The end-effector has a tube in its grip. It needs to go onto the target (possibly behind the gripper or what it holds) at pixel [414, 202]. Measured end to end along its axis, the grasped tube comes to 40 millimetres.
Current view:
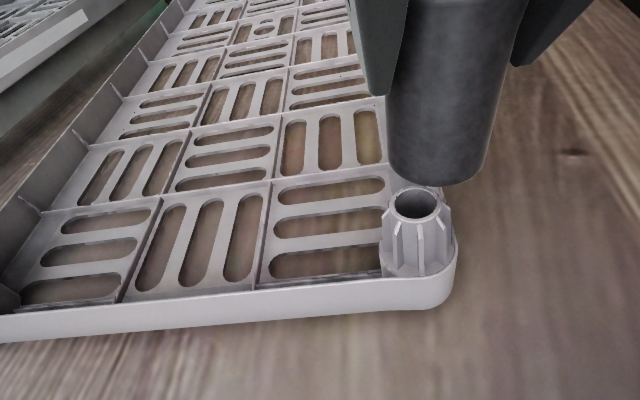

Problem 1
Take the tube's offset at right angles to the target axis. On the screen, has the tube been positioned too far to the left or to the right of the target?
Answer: It has been positioned too far to the right.
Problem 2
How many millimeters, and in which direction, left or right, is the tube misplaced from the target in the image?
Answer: 5 mm, right
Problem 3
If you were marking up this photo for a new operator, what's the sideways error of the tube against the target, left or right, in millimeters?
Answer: Right, 5 mm
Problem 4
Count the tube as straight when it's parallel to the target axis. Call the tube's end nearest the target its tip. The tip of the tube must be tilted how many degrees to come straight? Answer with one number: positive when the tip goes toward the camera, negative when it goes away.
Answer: -6°
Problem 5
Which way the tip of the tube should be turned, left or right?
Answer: It should be turned to the right.
